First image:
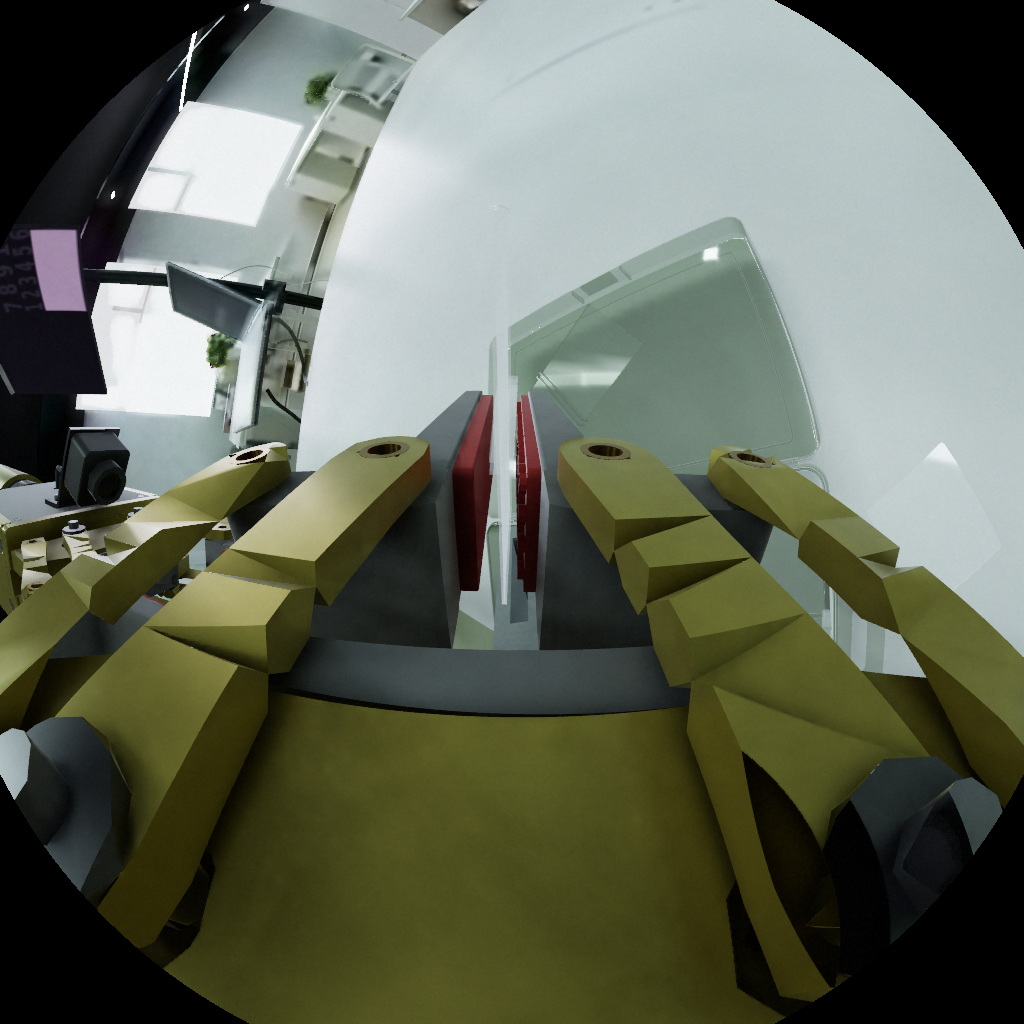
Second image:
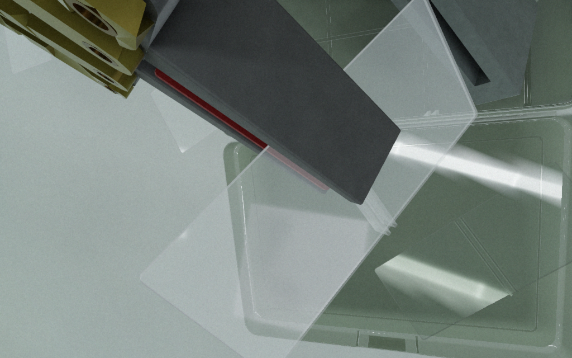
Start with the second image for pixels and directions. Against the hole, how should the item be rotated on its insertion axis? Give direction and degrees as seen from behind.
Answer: Anticlockwise 2.7°
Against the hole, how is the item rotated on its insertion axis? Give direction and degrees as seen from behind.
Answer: Clockwise 2.7°
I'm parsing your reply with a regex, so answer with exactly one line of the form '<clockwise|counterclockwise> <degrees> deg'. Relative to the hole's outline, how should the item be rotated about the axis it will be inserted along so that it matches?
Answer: counterclockwise 2.7 deg
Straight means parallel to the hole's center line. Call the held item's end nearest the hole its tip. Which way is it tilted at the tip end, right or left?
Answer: right
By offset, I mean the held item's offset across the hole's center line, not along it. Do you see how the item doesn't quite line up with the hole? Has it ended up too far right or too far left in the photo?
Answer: It's ended up too far right.
